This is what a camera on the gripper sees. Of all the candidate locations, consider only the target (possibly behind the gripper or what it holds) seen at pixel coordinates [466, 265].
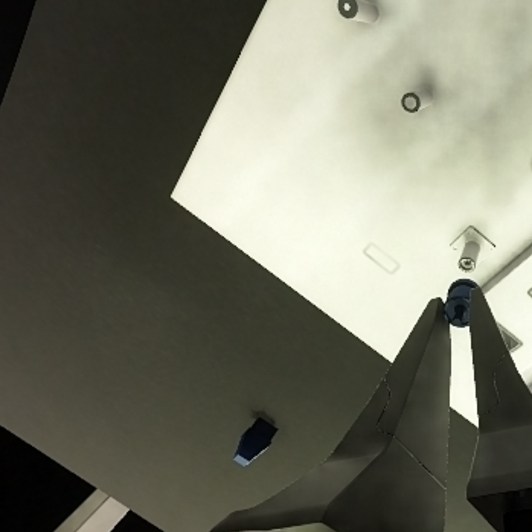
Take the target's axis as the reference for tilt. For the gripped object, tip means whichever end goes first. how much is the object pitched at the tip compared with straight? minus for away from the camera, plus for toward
-12°
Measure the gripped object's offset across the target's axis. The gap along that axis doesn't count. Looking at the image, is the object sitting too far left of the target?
No
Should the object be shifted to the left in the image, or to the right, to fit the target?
It should be shifted to the left.
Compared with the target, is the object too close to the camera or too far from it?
Too far
